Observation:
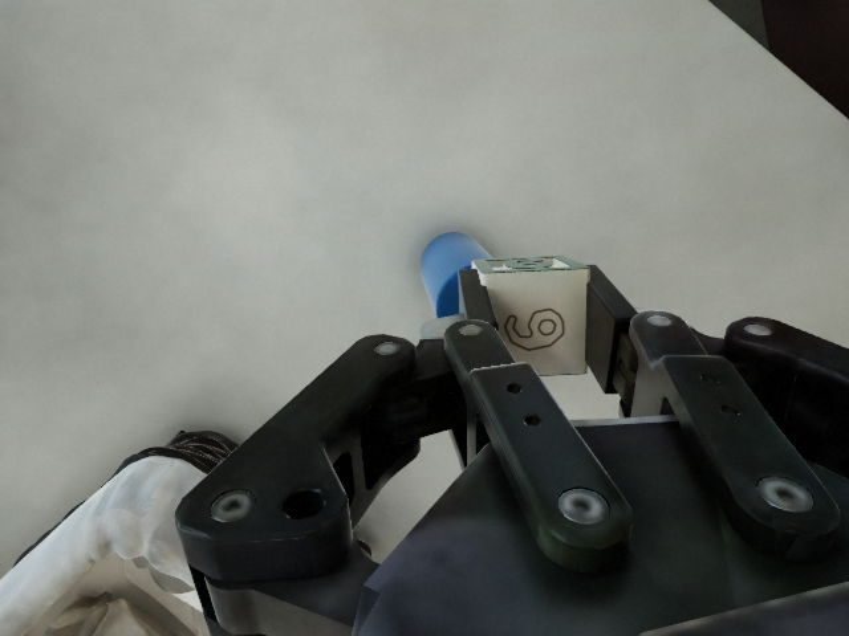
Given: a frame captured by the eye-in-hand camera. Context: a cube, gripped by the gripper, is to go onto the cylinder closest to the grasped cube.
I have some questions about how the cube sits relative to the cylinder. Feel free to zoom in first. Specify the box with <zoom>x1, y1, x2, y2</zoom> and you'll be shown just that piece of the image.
<zoom>360, 180, 600, 420</zoom>
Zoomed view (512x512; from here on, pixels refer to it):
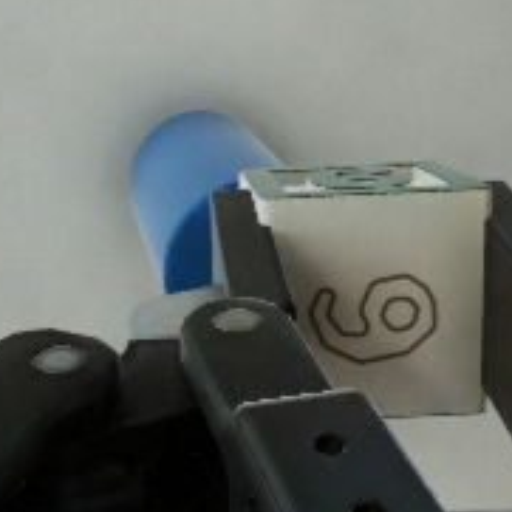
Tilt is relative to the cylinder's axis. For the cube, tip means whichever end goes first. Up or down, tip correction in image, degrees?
Up 6°
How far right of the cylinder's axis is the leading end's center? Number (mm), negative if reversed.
11.5
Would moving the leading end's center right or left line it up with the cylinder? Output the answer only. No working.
Left
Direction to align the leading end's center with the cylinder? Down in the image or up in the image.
Down
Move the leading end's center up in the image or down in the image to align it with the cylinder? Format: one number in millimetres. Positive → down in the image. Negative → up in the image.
2.9
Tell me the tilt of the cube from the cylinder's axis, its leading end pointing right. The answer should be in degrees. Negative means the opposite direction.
5
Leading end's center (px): (336, 262)
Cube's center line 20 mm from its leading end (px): (362, 291)
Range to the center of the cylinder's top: 18.8 cm
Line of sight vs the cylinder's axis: 22°
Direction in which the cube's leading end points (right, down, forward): [-0.01, -0.23, 0.97]
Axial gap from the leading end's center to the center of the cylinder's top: 6.1 mm
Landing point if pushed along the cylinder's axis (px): (326, 250)
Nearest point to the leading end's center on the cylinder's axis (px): (261, 282)
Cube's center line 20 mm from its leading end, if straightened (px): (374, 307)
